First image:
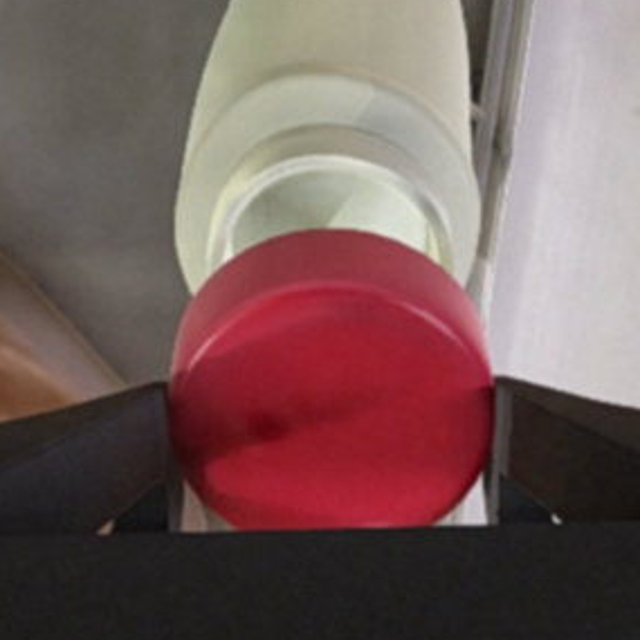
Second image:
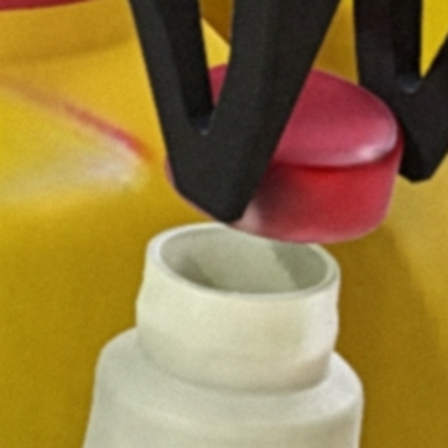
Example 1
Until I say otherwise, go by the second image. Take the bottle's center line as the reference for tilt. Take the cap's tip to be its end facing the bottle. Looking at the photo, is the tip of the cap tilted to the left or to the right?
To the left.
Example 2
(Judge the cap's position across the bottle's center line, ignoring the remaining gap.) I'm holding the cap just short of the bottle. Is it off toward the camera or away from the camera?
It's off toward the camera.
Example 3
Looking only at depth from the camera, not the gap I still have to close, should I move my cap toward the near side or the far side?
Toward the far side.
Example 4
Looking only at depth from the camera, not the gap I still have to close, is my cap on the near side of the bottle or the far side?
It's on the near side.
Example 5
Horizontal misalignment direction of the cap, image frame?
right
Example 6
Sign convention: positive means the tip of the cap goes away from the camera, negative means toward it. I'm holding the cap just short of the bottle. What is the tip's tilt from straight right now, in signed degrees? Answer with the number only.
7
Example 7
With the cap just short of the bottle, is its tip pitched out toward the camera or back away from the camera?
Back away from the camera
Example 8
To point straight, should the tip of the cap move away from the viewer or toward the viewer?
toward
